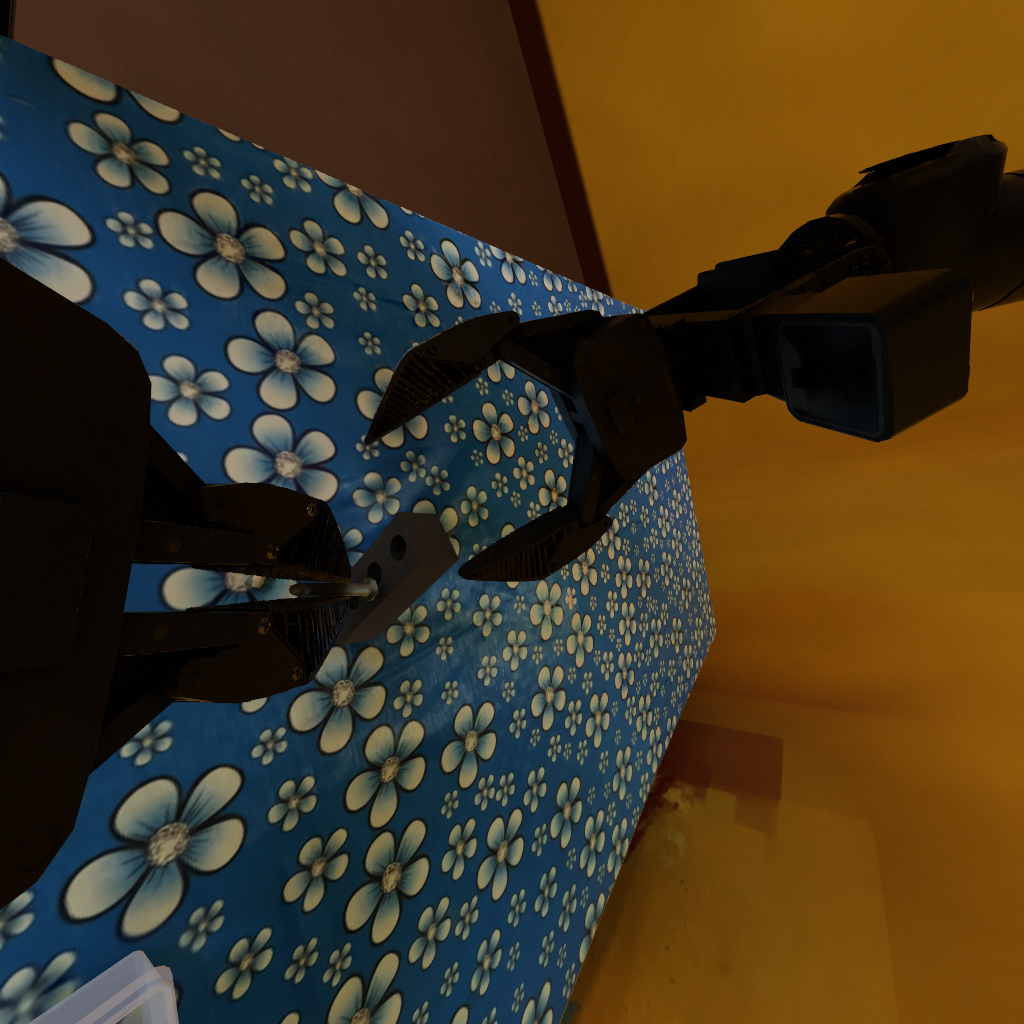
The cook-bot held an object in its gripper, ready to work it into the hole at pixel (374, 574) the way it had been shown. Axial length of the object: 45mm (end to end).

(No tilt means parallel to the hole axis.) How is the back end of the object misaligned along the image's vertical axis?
Tilted up
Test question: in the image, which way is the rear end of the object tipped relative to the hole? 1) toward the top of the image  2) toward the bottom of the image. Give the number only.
1
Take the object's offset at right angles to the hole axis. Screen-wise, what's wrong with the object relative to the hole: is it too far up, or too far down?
It's too far down on the screen.
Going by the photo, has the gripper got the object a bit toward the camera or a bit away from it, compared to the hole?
A bit toward the camera, 7 mm.
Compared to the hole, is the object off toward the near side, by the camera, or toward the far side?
Toward the near side, 7 mm.
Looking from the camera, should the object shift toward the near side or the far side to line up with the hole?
Far side
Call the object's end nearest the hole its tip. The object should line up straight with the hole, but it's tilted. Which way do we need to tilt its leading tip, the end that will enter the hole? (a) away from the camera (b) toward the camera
b
